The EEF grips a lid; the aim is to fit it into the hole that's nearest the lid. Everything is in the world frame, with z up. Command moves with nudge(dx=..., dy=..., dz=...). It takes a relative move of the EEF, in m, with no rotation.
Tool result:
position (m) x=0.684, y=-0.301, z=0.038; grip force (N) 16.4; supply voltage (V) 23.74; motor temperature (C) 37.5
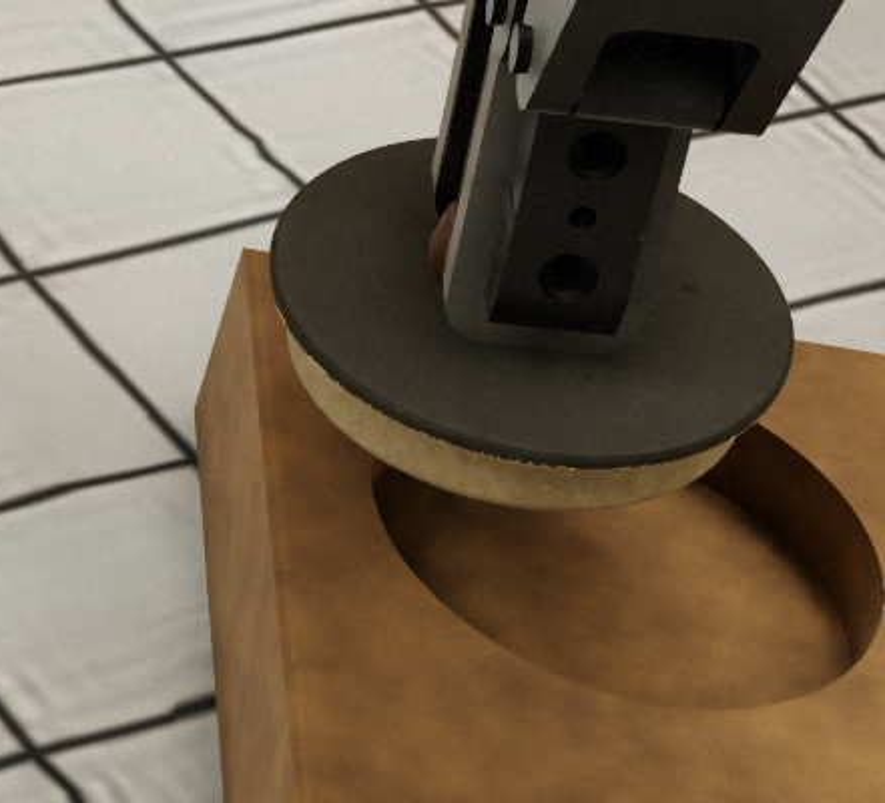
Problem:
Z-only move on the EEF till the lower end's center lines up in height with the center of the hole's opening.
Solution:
nudge(dx=0.000, dy=0.000, dz=-0.014)
